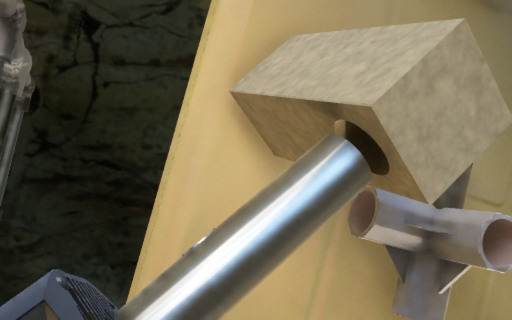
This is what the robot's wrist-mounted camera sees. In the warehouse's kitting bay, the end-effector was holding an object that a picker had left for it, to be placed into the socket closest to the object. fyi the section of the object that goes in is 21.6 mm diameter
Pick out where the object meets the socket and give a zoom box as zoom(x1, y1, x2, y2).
zoom(180, 50, 450, 320)
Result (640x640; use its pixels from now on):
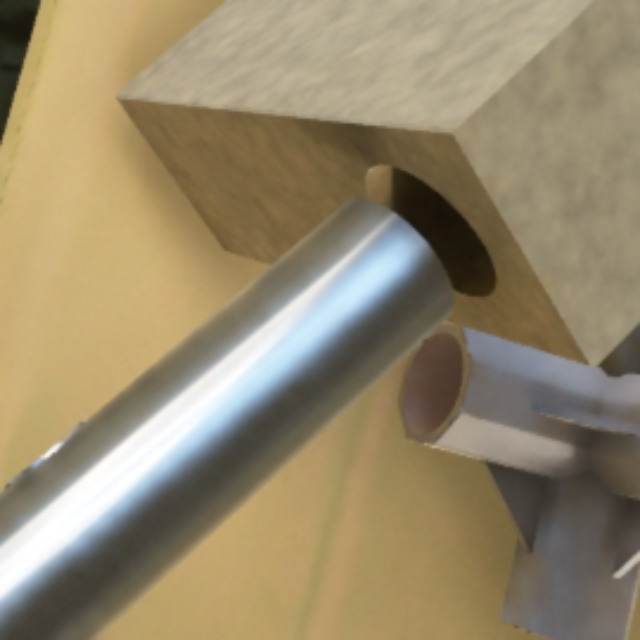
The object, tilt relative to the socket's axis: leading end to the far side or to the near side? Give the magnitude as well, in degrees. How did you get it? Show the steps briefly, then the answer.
If it were straight, the object would be seen about 70° from end-on
It's seen about 64° from end-on
Its tail end leans 70 - 64 = 6° to the near side, so its leading end points to the far side
=> Far side, 6 deg
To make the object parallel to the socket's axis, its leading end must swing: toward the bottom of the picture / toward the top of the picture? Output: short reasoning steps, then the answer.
Leading end at (397, 259)
50 mm back along its center line: (134, 490)
If it were straight, that would be at (138, 504)
The difference has a component of 12.8 px toward the top of the picture
At about 7.69 px/mm, that's 12.8 / 7.69 = 1.7 mm
Its tail end leans asin(1.7 / 50) = 2° that way, so its leading end points toward the bottom of the picture
=> Up
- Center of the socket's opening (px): (429, 232)
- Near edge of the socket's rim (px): (454, 207)
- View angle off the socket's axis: 68 deg
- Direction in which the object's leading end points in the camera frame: [0.73, -0.60, 0.32]
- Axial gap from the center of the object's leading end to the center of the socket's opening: 6.3 mm
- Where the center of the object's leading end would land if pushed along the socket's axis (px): (427, 230)
